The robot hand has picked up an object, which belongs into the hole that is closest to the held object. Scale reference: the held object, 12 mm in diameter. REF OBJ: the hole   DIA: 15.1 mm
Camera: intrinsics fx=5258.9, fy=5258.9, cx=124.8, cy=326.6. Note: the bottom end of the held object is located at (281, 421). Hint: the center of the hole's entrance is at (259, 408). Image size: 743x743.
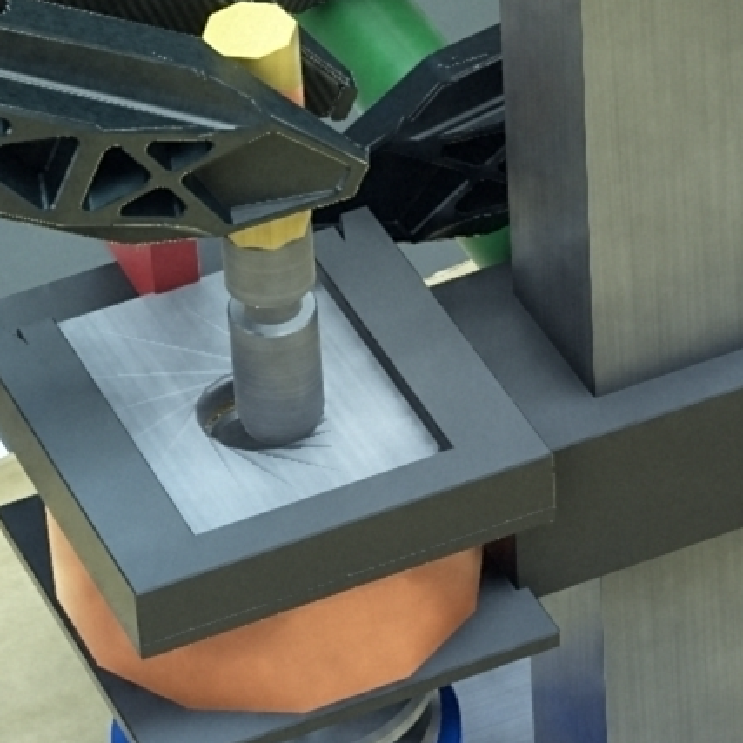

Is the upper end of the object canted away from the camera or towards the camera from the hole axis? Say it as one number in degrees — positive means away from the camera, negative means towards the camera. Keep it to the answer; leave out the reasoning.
-0.6
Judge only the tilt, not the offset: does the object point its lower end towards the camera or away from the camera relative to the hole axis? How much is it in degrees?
0.6° away
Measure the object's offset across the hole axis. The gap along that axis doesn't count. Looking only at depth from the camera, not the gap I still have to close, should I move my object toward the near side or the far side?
Toward the far side.
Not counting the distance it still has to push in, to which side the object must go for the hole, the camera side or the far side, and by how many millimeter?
To the far side, 4.1 mm.
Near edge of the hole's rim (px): (262, 448)
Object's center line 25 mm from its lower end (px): (269, 278)
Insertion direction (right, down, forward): [0.08, 0.77, 0.63]
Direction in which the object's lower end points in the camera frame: [0.08, 0.76, 0.64]
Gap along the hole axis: 0.9 mm
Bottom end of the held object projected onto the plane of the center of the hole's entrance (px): (282, 426)
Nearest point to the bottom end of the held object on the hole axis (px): (259, 403)
